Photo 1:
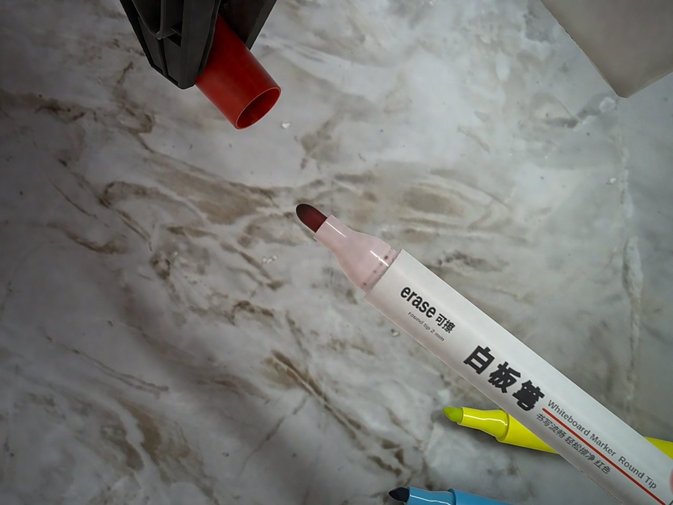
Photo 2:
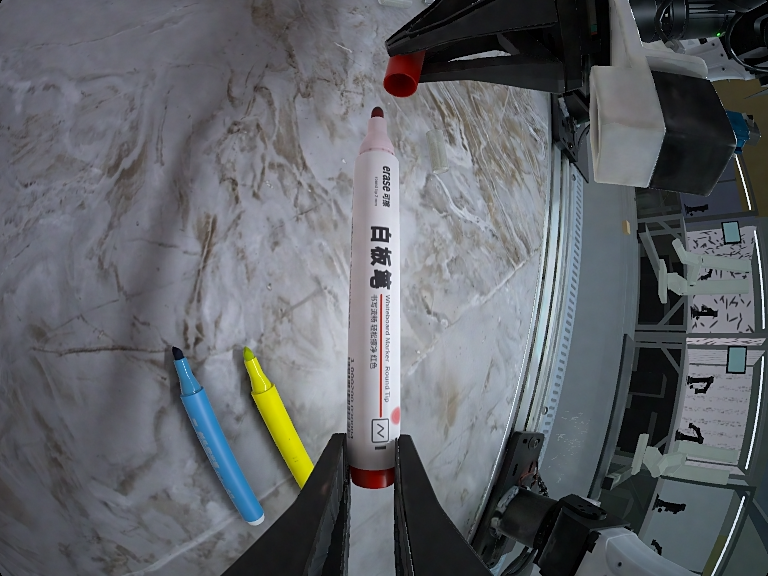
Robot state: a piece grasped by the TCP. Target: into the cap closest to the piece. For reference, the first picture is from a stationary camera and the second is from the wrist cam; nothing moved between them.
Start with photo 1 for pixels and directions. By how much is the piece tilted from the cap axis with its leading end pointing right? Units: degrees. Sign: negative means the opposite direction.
-11
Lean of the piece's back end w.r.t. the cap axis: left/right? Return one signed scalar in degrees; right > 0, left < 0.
11
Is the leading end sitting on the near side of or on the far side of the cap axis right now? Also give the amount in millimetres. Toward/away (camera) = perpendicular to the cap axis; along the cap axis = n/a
Near side, 4.7 mm
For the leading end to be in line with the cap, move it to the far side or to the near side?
Far side
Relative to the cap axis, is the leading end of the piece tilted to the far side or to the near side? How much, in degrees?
Near side, 1 deg
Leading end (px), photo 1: [297, 206]
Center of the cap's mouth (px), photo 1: [258, 108]
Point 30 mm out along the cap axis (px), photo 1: [334, 196]
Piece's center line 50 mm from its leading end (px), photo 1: [457, 333]
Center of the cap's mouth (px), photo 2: [400, 85]
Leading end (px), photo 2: [377, 107]
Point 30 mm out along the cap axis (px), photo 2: [389, 129]
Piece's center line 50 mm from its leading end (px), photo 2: [375, 224]
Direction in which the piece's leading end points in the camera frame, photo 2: [0.01, -0.98, 0.18]
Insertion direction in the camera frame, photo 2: [0.16, -0.95, 0.28]
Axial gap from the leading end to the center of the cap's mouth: 26.2 mm
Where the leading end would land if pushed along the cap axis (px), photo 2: [388, 70]
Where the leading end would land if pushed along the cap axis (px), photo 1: [228, 126]
